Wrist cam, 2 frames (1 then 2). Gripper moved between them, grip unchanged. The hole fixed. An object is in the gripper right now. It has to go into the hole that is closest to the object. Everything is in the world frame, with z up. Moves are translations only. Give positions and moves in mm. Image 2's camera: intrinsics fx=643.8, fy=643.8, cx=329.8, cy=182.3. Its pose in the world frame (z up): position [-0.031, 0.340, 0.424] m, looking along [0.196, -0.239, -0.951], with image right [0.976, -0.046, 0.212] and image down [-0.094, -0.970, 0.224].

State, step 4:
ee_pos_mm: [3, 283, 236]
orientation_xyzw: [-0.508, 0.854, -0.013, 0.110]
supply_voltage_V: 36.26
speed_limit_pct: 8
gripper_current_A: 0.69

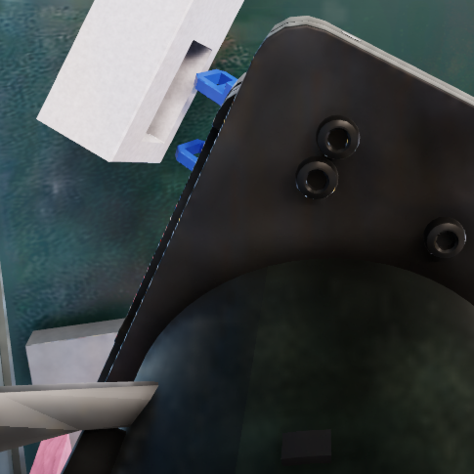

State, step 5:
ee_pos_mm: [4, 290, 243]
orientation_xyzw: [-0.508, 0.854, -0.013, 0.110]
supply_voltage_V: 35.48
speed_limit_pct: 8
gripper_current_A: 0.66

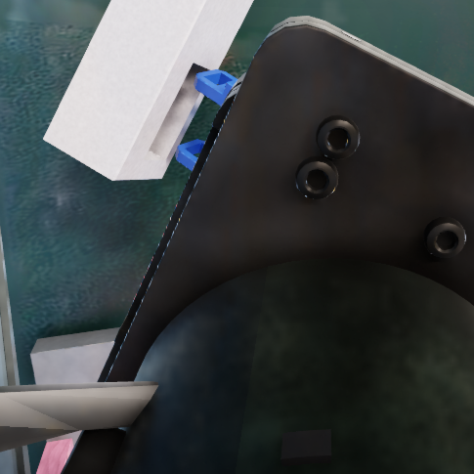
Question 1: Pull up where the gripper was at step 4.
[3, 283, 236]
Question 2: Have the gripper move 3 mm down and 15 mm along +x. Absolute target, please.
[19, 290, 240]
